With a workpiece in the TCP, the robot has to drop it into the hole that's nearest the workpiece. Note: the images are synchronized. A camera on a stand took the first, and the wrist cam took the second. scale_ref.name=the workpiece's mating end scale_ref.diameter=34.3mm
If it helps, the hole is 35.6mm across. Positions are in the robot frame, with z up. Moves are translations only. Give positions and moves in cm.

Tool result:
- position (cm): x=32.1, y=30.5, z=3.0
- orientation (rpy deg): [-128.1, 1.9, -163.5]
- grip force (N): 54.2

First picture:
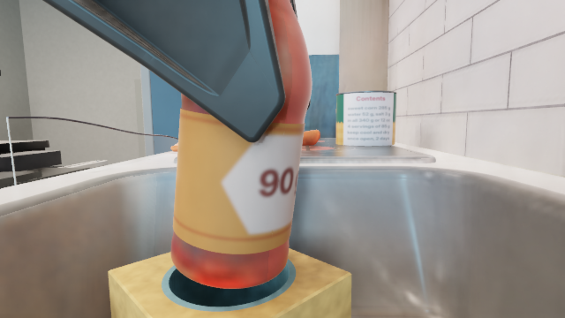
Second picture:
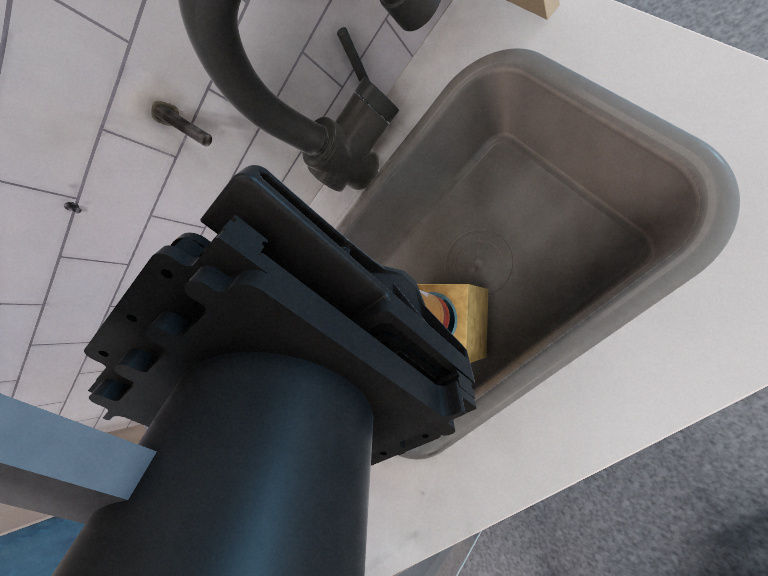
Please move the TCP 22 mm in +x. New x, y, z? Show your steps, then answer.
Now at x=32.1, y=30.5, z=3.0
Move by x=2.2, y=0.0, z=0.0
x: 32.1 + 2.2 = 34.3
y: 30.5 + 0.0 = 30.5
z: 3.0 + 0.0 = 3.0
So: x=34.3, y=30.5, z=3.0
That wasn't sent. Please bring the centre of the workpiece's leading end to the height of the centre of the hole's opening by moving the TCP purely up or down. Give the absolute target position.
x=32.1, y=30.5, z=2.6
